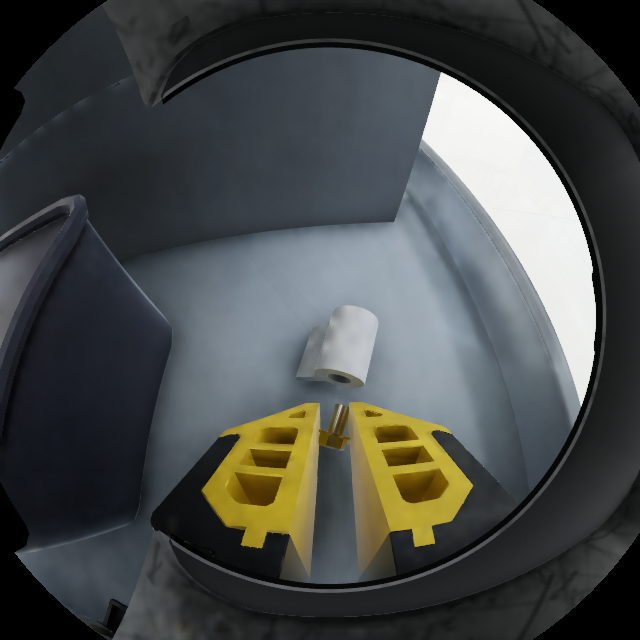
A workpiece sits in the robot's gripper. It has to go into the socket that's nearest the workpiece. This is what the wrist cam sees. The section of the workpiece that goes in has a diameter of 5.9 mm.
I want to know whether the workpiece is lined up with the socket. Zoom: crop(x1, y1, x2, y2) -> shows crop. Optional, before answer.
crop(300, 350, 410, 460)
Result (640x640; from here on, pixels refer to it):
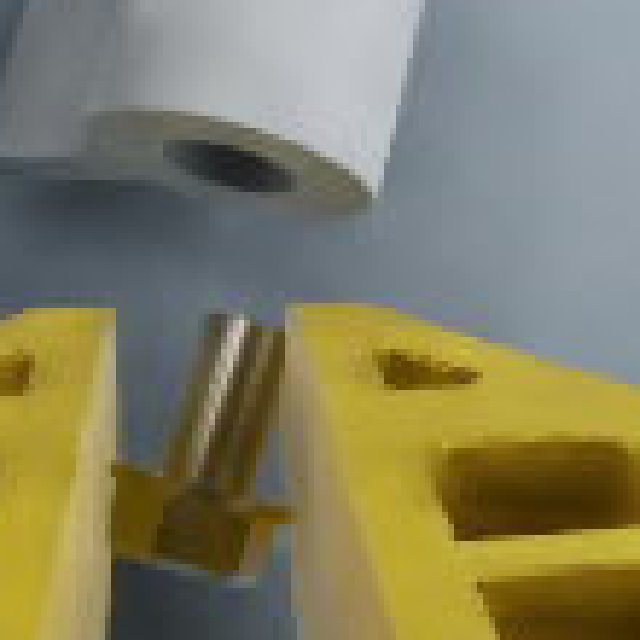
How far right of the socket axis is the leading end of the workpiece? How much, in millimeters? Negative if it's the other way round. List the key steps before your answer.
Leading end at (249, 325), socket at (227, 167)
Gap along the axis ≈ 9.6 mm
Pushed straight in, it lands at (286, 190)
Its miss has a component of 62.9 px right
Scale that way ≈ 14.96 px/mm
Offset = 62.9 / 14.96 = 4.2 mm
Final answer: 4.2
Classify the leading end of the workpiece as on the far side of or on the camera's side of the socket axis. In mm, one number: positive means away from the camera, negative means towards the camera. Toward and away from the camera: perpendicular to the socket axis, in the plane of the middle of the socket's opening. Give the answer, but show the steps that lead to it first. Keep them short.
Leading end at (249, 325), socket at (227, 167)
Gap along the axis ≈ 9.6 mm
Pushed straight in, it lands at (286, 190)
Its miss has a component of 6.9 px away from the camera
Scale that way ≈ 4.1 px/mm
Offset = 6.9 / 4.1 = 1.7 mm
Final answer: 1.7
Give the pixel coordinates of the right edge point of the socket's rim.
(297, 186)
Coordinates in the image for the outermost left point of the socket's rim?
(157, 148)
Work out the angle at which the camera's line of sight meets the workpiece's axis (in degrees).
85 degrees
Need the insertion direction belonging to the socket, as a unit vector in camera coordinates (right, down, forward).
[0.28, -0.84, 0.45]
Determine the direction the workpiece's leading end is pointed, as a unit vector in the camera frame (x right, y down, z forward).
[0.28, -0.88, 0.37]
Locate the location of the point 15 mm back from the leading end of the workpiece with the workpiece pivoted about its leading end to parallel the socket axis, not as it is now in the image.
(187, 544)
